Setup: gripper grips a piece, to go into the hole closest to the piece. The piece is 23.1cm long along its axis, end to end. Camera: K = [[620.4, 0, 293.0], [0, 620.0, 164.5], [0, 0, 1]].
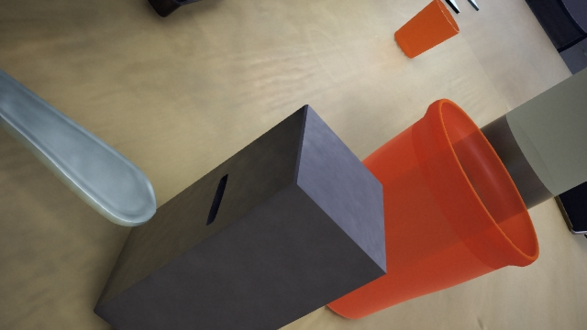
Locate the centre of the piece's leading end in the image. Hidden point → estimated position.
(152, 214)
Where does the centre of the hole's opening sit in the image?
(217, 198)
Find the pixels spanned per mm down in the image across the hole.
3.8
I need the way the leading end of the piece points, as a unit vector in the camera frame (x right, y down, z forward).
[0.69, 0.63, 0.35]
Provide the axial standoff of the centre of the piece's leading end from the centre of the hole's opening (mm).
10.7 mm
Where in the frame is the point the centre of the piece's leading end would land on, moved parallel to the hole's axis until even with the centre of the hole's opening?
(182, 240)
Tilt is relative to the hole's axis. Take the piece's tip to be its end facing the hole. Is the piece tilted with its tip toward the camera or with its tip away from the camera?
It's tilted 3° with its tip toward the camera.
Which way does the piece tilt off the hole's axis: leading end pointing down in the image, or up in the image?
up
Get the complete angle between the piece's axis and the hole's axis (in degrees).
4°
